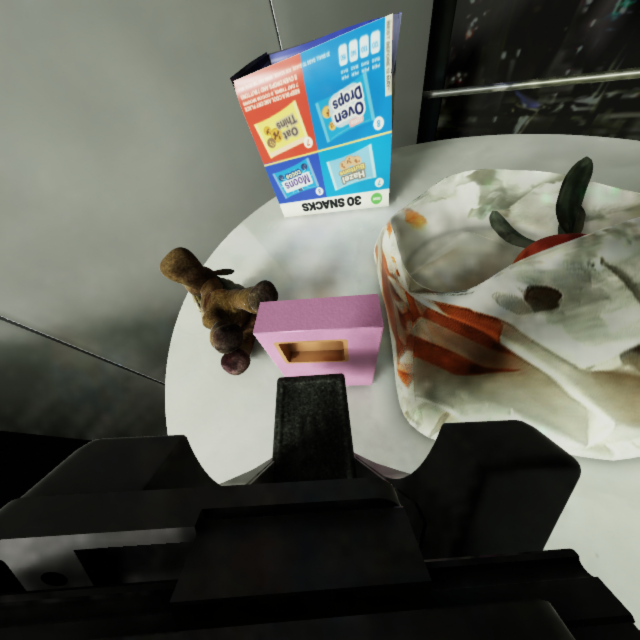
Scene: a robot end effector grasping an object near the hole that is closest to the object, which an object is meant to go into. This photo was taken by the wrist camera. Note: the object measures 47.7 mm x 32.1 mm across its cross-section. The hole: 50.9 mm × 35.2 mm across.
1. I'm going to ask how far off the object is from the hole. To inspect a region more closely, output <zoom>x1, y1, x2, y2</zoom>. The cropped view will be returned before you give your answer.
<zoom>200, 340, 390, 530</zoom>
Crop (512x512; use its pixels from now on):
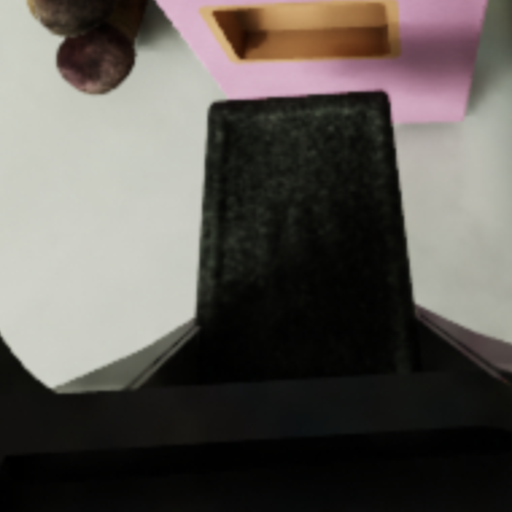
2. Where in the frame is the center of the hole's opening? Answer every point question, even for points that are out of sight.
[305, 34]
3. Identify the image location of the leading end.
[302, 112]
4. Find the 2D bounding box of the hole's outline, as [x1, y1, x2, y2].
[209, 2, 390, 60]
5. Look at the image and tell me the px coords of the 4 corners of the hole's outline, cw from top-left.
[209, 10], [385, 2], [390, 55], [239, 60]
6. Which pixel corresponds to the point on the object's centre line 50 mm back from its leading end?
[309, 323]
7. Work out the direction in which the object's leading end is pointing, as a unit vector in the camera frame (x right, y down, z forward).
[-0.05, -0.82, 0.56]
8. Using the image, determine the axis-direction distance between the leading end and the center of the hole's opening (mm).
24.6 mm
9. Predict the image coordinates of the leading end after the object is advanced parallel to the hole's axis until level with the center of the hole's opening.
[306, 34]
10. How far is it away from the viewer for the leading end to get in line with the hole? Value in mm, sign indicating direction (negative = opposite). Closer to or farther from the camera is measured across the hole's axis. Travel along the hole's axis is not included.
0.2
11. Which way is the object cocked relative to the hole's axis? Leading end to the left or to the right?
Left
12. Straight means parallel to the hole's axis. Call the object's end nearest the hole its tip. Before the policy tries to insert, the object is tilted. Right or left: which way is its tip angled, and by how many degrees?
Left, 4 degrees
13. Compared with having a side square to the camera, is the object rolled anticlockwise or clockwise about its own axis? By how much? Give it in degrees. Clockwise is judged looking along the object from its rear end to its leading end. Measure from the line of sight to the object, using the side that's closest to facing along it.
Anticlockwise, 4°
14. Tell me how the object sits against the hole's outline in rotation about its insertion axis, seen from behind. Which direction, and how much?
Clockwise, 5 degrees
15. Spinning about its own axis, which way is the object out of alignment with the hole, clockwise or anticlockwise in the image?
It's out clockwise.
